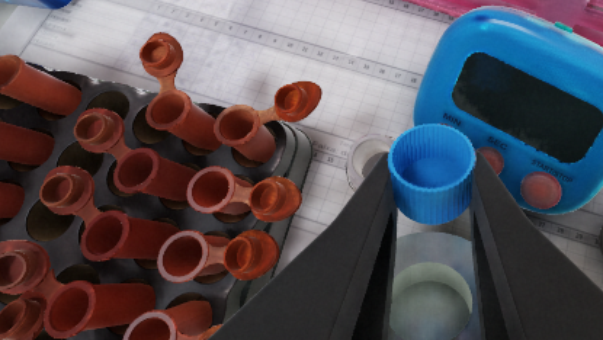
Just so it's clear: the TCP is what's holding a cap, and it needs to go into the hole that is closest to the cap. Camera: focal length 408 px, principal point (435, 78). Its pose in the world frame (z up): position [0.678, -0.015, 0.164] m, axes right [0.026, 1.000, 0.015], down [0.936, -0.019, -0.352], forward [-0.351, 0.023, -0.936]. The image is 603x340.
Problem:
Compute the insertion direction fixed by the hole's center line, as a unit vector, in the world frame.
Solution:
[0.66, 0.00, -0.75]

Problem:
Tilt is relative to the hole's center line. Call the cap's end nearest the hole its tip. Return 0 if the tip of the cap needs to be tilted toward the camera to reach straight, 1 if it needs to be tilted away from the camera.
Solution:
0

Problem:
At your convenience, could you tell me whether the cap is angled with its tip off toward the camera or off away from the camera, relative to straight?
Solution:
Away

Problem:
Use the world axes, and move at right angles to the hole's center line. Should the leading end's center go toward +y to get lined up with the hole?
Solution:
No

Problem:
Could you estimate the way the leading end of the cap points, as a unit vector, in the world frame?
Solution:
[0.49, 0.02, -0.87]

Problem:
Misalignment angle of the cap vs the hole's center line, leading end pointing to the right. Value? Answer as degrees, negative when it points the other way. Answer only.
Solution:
1

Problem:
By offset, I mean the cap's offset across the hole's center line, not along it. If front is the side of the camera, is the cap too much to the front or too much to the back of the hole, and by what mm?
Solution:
Too much to the back, 10.9 mm.

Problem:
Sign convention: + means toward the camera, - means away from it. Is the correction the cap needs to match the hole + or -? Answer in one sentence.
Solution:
The correction is +.
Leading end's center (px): (432, 189)
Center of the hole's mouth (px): (428, 300)
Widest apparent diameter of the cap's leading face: 81 px
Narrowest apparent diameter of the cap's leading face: 69 px
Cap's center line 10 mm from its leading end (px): (432, 165)
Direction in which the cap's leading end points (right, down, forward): [0.02, 0.77, 0.64]
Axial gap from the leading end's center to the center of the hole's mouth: 29.3 mm
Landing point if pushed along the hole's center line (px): (433, 264)
